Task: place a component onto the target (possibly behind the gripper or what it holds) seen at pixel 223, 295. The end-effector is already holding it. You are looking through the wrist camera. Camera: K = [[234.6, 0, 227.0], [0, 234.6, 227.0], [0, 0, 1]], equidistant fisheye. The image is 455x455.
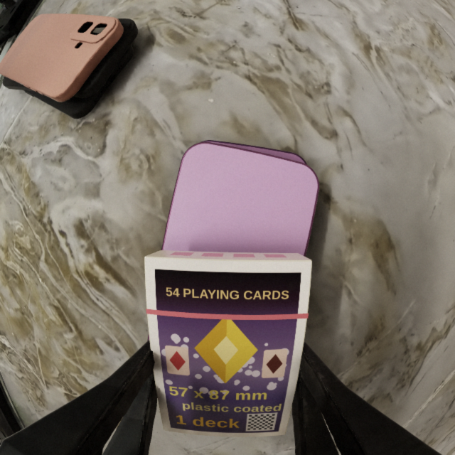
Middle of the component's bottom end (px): (226, 346)
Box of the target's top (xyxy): [141, 137, 323, 411]
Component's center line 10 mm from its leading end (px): (226, 357)
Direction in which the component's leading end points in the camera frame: [0.03, -0.02, 1.00]
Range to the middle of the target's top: 11.8 cm
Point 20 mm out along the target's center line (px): (221, 309)
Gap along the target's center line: 13.3 mm
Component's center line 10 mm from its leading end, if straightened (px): (226, 357)
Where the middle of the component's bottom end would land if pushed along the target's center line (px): (228, 334)

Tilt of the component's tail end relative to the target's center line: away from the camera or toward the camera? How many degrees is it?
1° away

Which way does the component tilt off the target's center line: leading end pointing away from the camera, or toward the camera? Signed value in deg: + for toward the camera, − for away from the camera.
1

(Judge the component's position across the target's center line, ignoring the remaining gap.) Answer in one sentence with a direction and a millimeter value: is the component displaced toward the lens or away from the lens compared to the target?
It is displaced 21.4 mm away from the lens.

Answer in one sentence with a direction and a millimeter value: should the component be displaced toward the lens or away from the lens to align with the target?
It should be displaced 21.4 mm toward the lens.

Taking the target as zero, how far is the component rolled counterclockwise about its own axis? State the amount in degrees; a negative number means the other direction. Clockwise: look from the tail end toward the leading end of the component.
11

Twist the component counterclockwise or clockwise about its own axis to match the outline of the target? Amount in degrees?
11° clockwise

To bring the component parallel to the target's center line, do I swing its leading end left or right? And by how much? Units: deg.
1° right

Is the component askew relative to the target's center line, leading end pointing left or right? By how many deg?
1° left

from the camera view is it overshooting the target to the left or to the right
to the right
